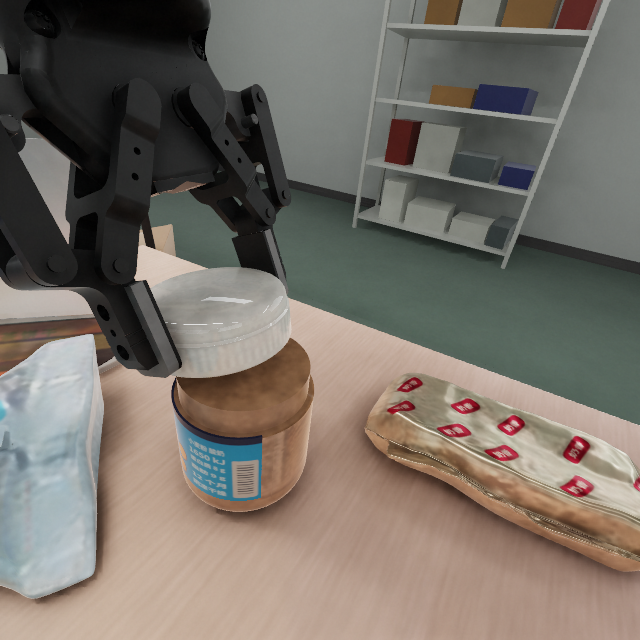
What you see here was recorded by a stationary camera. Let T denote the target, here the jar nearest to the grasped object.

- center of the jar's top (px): [245, 362]
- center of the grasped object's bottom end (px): [220, 335]
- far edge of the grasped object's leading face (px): [221, 305]
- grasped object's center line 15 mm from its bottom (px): [215, 308]
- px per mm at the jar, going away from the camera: 1.3
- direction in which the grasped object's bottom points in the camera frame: [0.04, 0.88, 0.47]
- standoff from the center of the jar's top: 5.7 mm
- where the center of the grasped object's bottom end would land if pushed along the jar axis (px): [220, 344]
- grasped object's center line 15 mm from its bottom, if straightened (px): [218, 309]
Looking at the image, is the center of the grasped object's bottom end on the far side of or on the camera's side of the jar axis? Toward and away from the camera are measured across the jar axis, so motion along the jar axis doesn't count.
far side
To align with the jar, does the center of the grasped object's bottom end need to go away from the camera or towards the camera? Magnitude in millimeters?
15.3 mm towards
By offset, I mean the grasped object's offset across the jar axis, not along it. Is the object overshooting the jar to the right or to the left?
left
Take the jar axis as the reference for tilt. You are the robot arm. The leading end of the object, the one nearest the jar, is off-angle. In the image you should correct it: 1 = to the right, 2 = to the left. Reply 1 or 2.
2
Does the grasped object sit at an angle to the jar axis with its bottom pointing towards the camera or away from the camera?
towards
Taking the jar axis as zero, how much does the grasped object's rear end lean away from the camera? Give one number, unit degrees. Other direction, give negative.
5.5
